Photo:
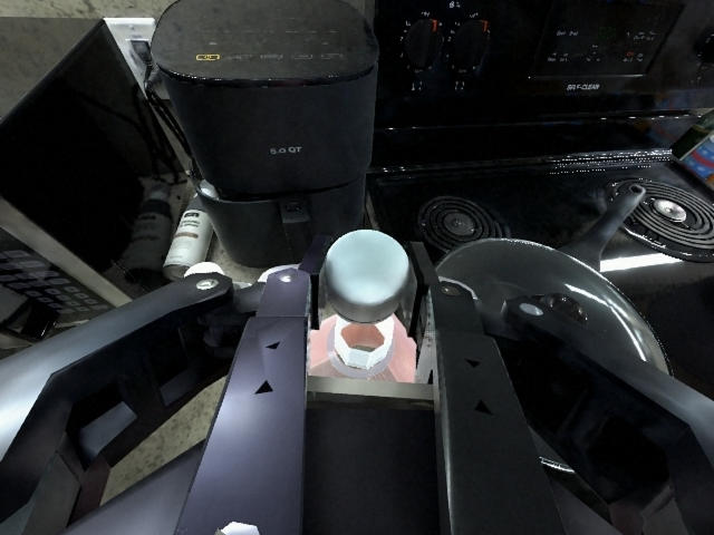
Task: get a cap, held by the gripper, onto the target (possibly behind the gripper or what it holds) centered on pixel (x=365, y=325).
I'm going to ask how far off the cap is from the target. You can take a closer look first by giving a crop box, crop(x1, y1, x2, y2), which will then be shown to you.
crop(280, 190, 450, 360)
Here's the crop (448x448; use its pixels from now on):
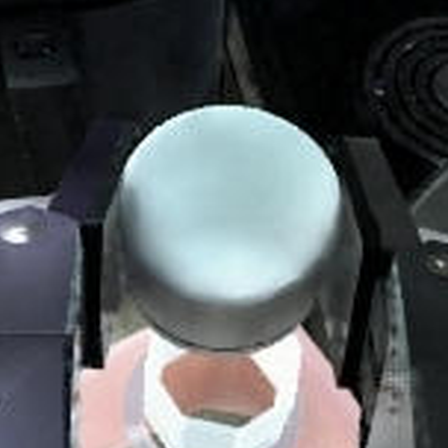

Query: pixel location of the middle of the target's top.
x=224, y=357

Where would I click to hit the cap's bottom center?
x=223, y=261

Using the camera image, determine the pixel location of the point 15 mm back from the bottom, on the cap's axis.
x=228, y=224

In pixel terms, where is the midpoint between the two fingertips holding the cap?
x=230, y=180

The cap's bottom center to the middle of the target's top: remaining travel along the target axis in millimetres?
12 mm

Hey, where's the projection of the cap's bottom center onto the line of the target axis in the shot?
x=231, y=325

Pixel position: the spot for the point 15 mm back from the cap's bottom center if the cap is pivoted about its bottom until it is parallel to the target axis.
x=231, y=208

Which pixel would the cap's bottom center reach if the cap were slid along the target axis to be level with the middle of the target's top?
x=218, y=295

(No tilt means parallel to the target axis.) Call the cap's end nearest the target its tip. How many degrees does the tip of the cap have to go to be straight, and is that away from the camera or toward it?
10°, toward the camera

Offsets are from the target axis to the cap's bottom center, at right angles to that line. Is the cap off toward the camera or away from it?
away

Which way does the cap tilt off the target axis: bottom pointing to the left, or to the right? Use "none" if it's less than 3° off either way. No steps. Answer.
none
